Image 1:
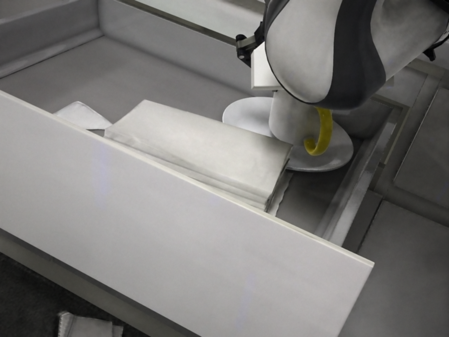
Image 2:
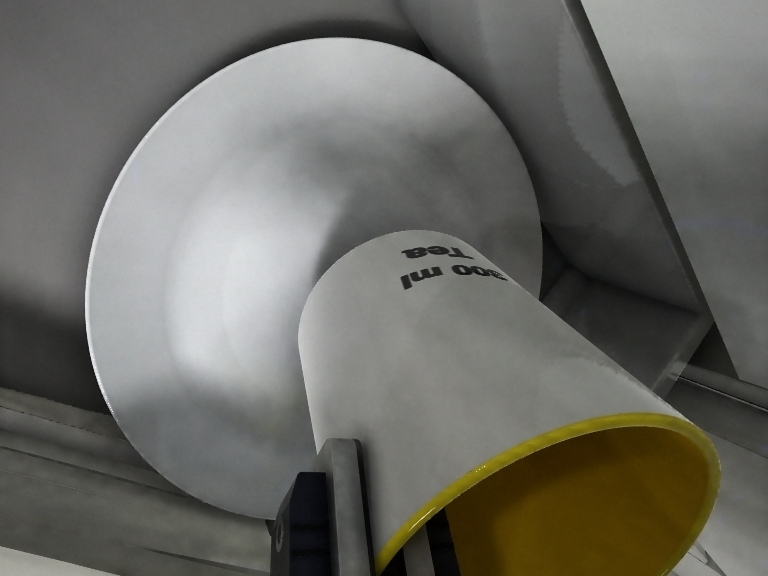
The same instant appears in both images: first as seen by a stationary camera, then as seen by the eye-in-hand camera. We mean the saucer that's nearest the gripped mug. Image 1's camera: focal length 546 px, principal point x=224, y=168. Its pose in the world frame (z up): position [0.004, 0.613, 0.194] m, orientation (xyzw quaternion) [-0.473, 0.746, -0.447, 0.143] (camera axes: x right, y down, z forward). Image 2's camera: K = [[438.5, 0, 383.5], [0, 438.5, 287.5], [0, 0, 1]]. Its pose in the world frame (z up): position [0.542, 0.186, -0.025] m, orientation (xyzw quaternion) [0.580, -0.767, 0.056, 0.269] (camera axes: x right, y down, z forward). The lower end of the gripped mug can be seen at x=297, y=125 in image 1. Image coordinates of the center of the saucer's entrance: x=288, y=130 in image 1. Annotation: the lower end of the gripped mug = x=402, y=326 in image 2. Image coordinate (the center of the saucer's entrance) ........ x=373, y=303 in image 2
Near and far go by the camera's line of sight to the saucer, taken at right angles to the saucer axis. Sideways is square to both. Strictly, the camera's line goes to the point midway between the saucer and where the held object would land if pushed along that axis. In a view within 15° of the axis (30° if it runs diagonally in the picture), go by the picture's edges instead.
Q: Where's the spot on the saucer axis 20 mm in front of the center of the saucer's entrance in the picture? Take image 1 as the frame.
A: x=292, y=118
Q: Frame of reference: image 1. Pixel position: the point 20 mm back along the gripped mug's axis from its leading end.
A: x=299, y=115
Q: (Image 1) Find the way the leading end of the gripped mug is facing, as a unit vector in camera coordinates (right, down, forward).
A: [-0.08, 0.63, 0.77]
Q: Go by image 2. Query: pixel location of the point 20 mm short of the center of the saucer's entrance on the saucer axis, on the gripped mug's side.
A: x=398, y=317
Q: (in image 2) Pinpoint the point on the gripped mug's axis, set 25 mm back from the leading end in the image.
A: x=425, y=365
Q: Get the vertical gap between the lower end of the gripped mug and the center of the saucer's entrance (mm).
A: 12.0
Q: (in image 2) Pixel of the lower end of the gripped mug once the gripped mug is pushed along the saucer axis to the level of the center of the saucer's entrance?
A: x=387, y=317
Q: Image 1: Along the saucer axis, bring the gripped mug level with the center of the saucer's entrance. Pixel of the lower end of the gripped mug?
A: x=294, y=133
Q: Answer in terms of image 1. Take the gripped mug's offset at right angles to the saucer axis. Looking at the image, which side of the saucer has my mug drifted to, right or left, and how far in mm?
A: Right, 9.3 mm
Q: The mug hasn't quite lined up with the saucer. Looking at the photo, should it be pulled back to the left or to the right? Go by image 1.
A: It should be pulled back to the left.
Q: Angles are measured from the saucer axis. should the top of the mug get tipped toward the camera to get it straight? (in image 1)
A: no
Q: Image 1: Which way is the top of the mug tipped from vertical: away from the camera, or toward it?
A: toward
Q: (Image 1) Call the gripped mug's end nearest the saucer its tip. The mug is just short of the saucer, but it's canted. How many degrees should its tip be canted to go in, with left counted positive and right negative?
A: +3°
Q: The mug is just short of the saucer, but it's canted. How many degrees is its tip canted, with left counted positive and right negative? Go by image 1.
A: -3°
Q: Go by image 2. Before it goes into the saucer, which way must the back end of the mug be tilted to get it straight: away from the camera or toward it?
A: The back end must be tilted 3° away from the camera.
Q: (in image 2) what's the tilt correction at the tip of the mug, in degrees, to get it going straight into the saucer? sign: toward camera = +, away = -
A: +3°
